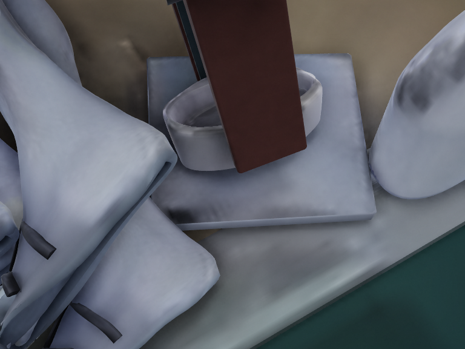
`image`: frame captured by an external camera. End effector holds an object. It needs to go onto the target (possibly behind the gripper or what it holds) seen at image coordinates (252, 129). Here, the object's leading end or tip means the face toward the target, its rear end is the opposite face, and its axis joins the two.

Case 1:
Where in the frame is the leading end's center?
[247, 130]
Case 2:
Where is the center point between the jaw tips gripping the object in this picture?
[248, 112]
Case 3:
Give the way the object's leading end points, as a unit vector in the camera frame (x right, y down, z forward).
[0.13, 0.58, 0.80]
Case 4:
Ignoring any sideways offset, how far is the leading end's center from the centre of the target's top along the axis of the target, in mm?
4.2 mm
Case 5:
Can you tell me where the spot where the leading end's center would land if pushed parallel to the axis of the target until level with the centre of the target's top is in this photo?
[247, 136]
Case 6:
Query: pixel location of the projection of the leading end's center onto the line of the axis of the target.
[252, 122]
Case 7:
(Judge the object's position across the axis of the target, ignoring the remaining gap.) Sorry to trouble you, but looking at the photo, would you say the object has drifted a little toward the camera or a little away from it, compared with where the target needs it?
toward
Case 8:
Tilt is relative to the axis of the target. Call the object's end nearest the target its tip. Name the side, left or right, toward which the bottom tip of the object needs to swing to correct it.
left
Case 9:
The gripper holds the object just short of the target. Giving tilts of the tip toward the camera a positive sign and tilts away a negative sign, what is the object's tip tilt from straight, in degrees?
+11°
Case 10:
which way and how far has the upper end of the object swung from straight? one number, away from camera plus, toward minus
+11°
